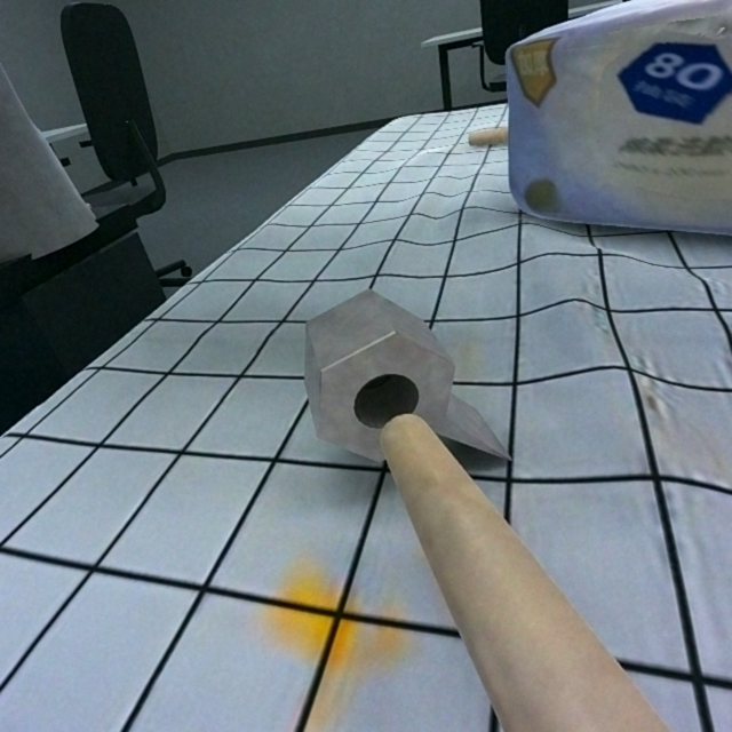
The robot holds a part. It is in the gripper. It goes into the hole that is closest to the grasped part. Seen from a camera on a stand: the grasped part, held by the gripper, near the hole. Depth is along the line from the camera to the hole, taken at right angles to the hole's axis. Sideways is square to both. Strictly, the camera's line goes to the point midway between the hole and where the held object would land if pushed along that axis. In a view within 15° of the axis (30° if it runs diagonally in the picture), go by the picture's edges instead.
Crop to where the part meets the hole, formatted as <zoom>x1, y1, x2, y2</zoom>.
<zoom>230, 290, 560, 620</zoom>
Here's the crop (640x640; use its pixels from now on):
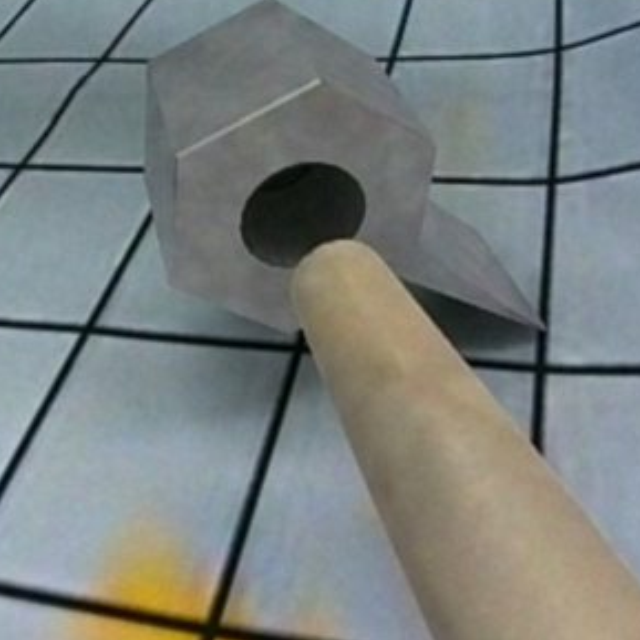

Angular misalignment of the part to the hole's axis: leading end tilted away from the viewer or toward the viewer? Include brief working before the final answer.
If it were straight, the part would be seen about 42° from end-on
It's seen about 29° from end-on
Its rear end leans 42 - 29 = 13° toward the viewer, so its leading end points away from the viewer
Final answer: Away

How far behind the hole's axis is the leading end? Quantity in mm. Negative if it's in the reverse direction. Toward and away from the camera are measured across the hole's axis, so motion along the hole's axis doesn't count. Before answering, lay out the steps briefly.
Leading end at (337, 281), hole at (303, 217)
Gap along the axis ≈ 16.4 mm
Pushed straight in, it lands at (302, 206)
Its miss has a component of 11.1 px toward the viewer
Scale that way ≈ 5.95 px/mm
Offset = 11.1 / 5.95 = 1.9 mm
Final answer: -1.9

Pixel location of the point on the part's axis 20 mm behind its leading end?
(384, 365)

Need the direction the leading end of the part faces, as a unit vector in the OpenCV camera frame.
[-0.17, -0.29, 0.94]
